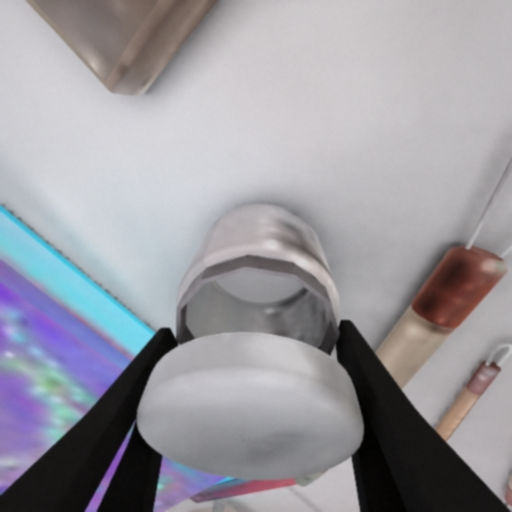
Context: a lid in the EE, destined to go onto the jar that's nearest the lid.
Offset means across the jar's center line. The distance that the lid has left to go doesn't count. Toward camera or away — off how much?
11 mm away from the camera.

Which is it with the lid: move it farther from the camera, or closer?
Move it closer to the camera, 11 mm.

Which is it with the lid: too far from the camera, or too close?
Too far from the camera, 11 mm.

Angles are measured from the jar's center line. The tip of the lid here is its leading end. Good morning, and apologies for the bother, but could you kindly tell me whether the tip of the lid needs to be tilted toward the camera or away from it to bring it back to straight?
Away
